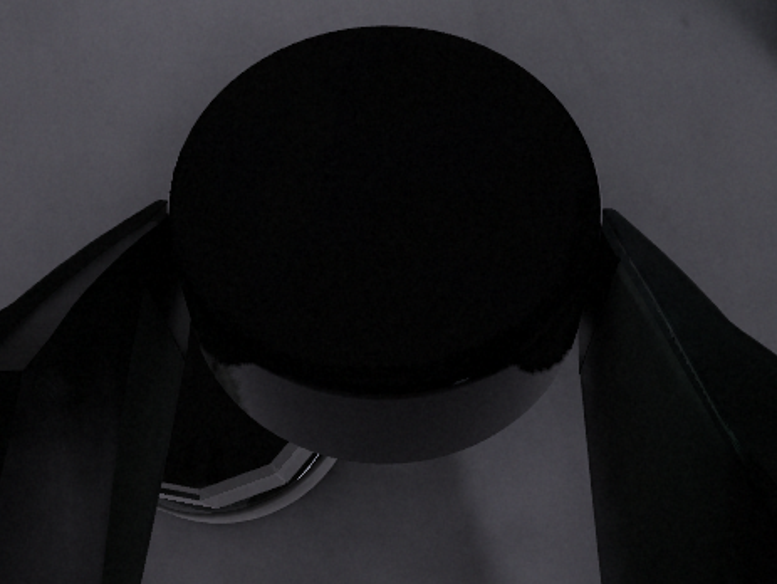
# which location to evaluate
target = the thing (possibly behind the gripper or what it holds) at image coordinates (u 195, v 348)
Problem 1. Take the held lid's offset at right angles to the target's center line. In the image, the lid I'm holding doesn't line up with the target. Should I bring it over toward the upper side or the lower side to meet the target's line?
lower

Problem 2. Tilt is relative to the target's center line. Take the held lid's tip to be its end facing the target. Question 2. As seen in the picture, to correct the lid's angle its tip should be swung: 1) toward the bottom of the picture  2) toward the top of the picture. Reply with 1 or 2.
2

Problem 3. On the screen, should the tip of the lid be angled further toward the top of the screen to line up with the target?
Yes

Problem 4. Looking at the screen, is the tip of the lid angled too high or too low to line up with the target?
Too low

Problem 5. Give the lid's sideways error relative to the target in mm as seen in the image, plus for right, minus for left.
+26 mm

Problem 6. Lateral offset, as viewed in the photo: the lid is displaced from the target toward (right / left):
Right

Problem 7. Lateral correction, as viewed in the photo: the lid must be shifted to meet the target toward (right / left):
Left
